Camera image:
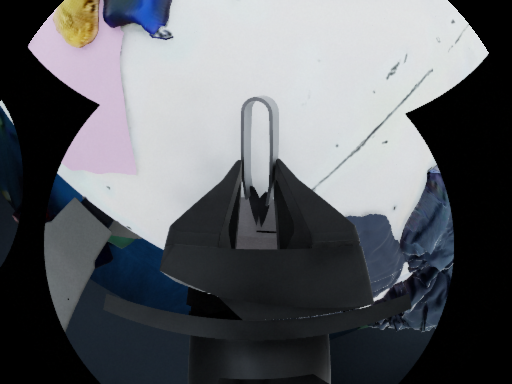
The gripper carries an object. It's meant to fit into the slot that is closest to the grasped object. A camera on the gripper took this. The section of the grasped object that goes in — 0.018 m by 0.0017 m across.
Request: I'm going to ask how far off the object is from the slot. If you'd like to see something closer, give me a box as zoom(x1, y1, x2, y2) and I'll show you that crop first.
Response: zoom(210, 150, 320, 260)
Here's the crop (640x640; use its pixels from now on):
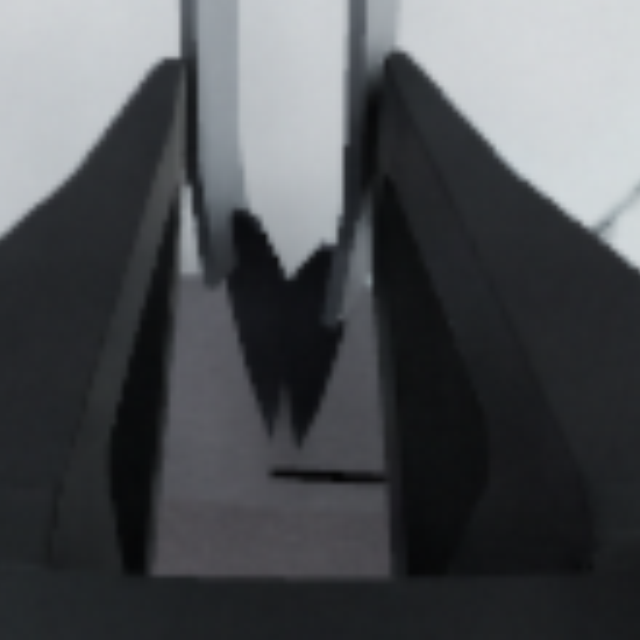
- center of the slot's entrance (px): [331, 476]
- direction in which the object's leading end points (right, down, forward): [0.00, 0.80, 0.59]
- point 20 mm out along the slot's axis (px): [337, 377]
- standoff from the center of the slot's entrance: 6.0 mm
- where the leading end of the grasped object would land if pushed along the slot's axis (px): [283, 476]
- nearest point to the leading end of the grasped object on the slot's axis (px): [332, 448]

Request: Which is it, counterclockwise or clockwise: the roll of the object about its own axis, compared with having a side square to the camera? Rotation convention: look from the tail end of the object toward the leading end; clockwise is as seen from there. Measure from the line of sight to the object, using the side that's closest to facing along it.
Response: clockwise

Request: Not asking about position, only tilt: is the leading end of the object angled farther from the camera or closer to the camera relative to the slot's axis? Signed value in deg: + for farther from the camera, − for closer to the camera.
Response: 3.3

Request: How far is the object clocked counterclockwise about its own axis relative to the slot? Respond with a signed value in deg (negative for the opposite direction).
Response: -27.0

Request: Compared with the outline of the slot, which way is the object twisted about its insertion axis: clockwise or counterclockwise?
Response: It's twisted clockwise.

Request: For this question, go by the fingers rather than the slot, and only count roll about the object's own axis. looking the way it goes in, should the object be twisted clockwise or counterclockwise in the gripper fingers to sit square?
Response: counterclockwise
